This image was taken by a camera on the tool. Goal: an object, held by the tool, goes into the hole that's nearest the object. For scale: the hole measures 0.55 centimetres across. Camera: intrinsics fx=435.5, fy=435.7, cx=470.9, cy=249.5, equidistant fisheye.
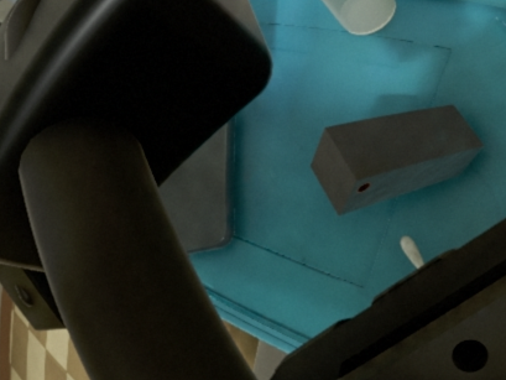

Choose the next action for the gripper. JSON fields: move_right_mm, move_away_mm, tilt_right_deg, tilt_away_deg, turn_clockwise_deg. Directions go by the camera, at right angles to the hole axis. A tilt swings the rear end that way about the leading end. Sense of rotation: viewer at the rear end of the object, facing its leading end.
{"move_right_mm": -2.6, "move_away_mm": -1.6, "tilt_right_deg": 2, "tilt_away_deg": 0, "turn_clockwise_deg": 0}
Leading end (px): [403, 236]
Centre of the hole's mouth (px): [363, 187]
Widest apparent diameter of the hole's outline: 15 px
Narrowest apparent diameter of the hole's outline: 6 px
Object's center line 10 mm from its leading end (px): [416, 259]
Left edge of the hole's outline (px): [357, 191]
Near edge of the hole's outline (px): [362, 185]
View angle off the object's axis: 75.2°
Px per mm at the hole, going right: 2.7
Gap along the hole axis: 24.0 mm
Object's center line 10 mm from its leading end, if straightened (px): [417, 259]
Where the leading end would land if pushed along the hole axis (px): [370, 185]
